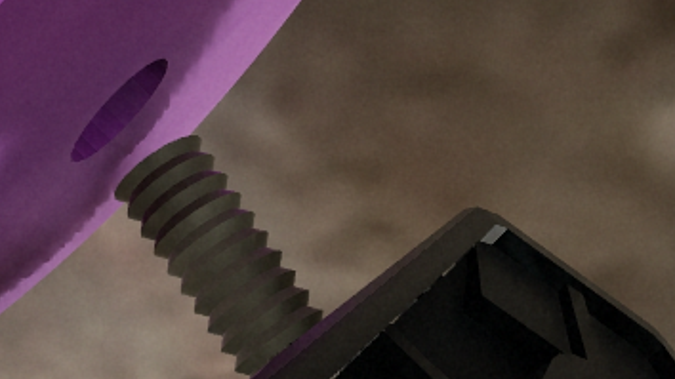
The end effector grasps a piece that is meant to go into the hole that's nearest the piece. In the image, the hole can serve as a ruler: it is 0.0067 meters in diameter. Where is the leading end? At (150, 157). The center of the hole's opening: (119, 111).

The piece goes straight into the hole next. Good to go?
No. Tilt the piece's tail end 10° toward the top of the picture and 9° away from the viewer, pivoting on its leading end. Move the piece 1 mm toward the top of the picture and 7 mm toward the viewer. Then slide it straight in.
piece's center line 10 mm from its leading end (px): (252, 303)
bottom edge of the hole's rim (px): (72, 162)
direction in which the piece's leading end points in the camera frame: [-0.56, -0.82, 0.13]
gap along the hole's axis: 1 mm
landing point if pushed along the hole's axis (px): (131, 139)
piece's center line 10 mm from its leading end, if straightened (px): (279, 283)
